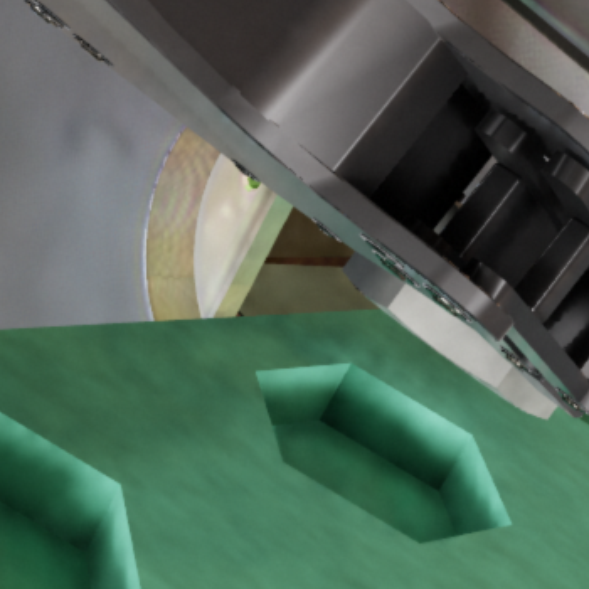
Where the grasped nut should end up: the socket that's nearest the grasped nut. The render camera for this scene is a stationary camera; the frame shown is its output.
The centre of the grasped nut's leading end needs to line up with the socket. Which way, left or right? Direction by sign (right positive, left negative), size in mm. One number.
0.0
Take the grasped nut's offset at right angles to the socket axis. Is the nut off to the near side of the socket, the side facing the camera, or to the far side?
far
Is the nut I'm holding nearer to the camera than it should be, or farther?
It's farther than it should be.
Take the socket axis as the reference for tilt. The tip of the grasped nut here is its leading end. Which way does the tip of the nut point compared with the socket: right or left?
Left
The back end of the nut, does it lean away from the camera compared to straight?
Yes
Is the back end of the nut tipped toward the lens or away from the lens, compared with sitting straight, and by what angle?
Away from the lens, 22.1°
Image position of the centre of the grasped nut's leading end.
(440, 349)
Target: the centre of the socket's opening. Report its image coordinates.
(383, 447)
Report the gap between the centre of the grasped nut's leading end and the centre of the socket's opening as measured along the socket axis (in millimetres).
12.2 mm
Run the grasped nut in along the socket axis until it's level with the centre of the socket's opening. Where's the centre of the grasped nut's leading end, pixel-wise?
(404, 412)
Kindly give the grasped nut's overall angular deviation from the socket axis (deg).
22.9°
